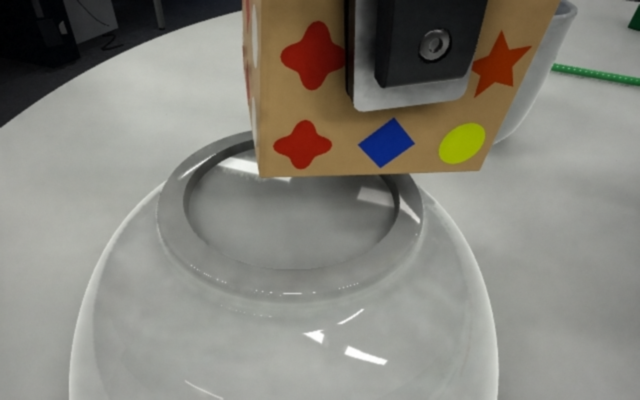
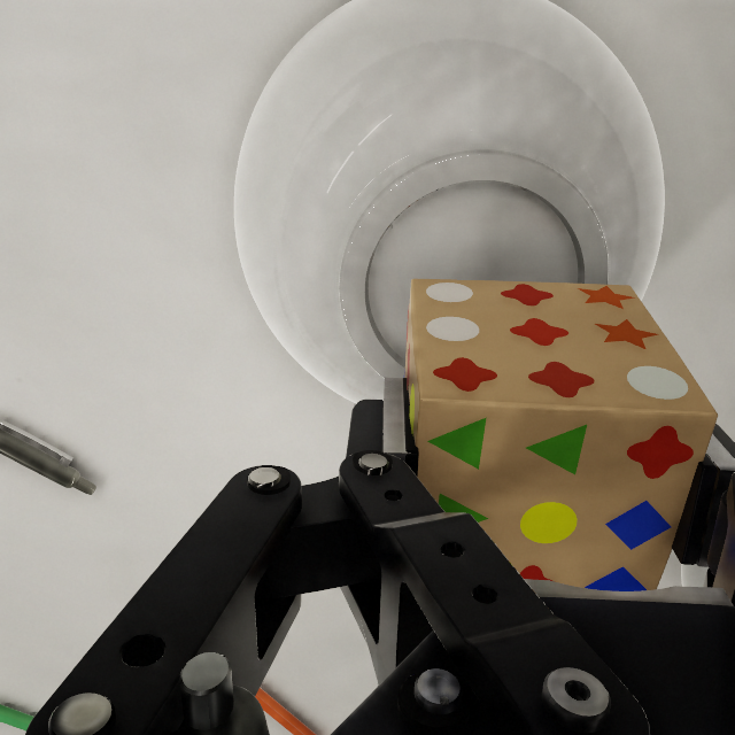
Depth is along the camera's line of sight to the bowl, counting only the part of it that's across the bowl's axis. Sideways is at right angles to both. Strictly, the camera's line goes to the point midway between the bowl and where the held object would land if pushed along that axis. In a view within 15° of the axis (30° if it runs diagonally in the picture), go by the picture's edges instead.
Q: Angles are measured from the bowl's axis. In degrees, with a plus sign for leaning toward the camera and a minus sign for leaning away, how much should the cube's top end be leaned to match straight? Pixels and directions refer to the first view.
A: -2°

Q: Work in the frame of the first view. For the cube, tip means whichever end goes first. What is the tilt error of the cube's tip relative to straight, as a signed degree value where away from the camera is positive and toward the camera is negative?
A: +2°

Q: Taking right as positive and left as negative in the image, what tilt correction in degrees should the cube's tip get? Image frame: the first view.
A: 5°

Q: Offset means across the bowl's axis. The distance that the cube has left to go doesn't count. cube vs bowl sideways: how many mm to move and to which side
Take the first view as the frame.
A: 14.0 mm, left

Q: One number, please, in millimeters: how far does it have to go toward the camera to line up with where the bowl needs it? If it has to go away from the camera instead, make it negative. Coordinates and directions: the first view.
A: +10.8 mm

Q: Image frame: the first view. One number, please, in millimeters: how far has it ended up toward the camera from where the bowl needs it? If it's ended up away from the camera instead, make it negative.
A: -10.8 mm
